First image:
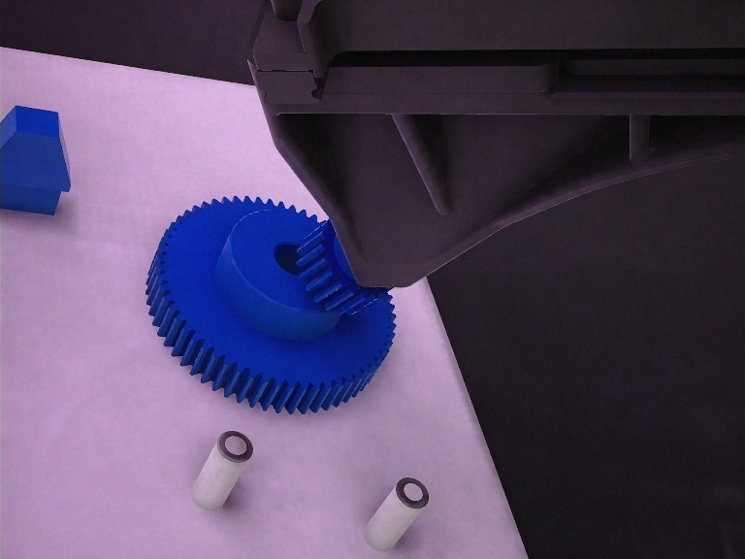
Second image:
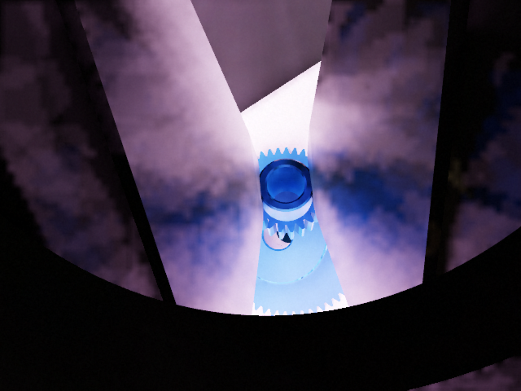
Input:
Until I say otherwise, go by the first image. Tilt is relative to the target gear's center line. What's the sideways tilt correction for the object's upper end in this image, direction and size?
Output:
Left, 18°
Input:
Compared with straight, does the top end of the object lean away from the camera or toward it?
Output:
toward
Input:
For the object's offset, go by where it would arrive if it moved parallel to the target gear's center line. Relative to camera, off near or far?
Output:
Near
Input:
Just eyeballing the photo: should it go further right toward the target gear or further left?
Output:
It should go further left.
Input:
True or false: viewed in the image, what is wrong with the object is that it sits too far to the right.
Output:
True
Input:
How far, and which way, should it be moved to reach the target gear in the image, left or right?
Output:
9.9 mm left
